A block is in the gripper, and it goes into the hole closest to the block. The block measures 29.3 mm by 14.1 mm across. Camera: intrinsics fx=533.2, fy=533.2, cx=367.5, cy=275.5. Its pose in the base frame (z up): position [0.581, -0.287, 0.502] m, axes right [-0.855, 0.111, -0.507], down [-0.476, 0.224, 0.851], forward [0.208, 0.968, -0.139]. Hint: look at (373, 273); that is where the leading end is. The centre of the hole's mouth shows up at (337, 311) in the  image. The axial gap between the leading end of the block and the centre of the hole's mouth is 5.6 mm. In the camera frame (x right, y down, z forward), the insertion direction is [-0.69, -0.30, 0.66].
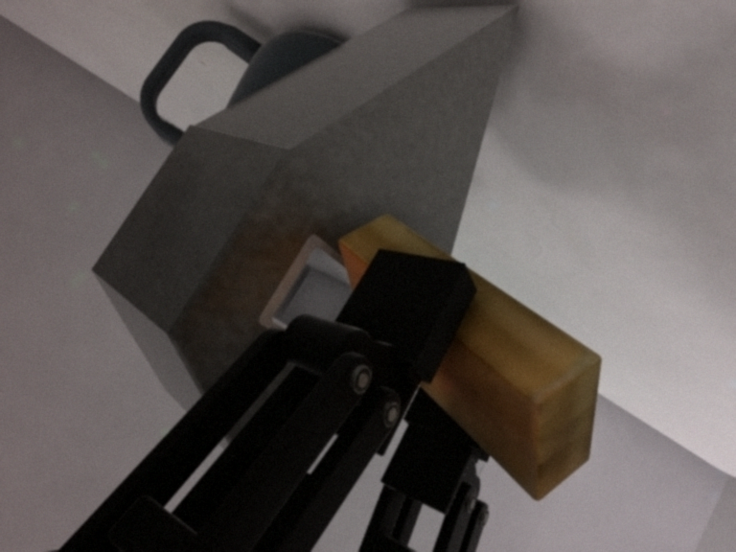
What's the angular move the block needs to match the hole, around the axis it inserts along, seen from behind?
28 degrees counterclockwise

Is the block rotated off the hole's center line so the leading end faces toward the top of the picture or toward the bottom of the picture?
Up

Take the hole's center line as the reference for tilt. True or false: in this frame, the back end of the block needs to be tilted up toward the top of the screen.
True

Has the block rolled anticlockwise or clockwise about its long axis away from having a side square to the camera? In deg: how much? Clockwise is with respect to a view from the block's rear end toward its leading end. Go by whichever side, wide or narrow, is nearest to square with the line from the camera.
Clockwise, 28°

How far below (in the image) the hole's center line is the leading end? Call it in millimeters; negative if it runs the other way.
-12.4

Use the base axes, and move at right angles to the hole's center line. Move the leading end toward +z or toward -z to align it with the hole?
+z

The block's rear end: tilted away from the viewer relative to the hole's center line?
No

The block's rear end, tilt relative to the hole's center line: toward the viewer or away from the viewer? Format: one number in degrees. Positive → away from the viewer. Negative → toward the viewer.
-5

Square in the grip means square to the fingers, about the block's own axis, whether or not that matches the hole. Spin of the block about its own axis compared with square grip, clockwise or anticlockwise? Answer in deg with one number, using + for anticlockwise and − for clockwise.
-15

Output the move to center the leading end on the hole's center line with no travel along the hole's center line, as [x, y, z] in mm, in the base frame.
[-0.9, 1.6, 12.3]

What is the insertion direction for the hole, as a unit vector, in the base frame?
[0.87, 0.49, 0.00]

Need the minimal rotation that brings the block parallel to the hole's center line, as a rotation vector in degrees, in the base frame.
[6, -11, -3]
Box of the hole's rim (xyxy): [270, 245, 391, 367]
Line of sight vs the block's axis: 45°
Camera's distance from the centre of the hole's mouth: 13.4 cm
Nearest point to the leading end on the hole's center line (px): (352, 319)
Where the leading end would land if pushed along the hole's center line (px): (358, 266)
